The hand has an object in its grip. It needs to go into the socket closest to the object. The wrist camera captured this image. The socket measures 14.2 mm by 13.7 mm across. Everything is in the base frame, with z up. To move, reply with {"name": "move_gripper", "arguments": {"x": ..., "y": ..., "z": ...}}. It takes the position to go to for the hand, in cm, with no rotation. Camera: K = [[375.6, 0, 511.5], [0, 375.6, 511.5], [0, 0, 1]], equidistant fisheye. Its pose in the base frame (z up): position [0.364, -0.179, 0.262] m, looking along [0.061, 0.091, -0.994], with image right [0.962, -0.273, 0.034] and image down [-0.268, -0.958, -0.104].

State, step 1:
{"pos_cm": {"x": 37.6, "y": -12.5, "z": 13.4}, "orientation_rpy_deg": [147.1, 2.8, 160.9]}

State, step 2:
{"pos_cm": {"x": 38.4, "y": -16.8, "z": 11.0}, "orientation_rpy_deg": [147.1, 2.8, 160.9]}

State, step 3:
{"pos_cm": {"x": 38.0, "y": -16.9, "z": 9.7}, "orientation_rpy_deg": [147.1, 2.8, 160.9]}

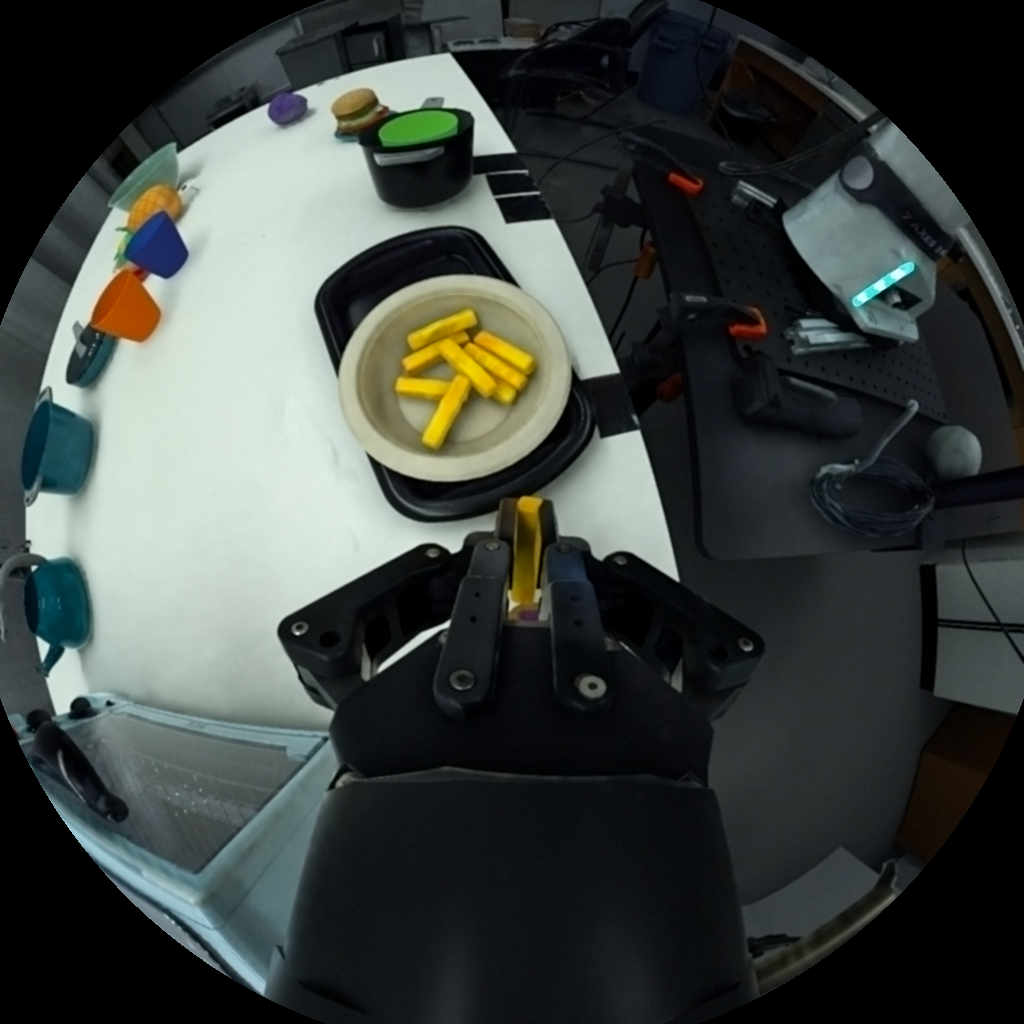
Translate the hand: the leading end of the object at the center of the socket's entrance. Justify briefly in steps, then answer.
Now at {"x": 38.0, "y": -16.9, "z": 9.7}
Move by {"x": 0.3, "y": -1.5, "z": -1.4}
x: 38.0 + 0.3 = 38.3
y: -16.9 - 1.5 = -18.4
z: 9.7 - 1.4 = 8.3
Answer: {"name": "move_gripper", "arguments": {"x": 38.3, "y": -18.4, "z": 8.3}}
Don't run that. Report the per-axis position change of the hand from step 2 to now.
{"x": -0.4, "y": -0.1, "z": -1.3}
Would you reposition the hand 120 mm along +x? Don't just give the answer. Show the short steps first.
Now at {"x": 38.0, "y": -16.9, "z": 9.7}
Move by {"x": 12.0, "y": 0.0, "z": 0.0}
x: 38.0 + 12.0 = 50.0
y: -16.9 + 0.0 = -16.9
z: 9.7 + 0.0 = 9.7
Answer: {"name": "move_gripper", "arguments": {"x": 50.0, "y": -16.9, "z": 9.7}}
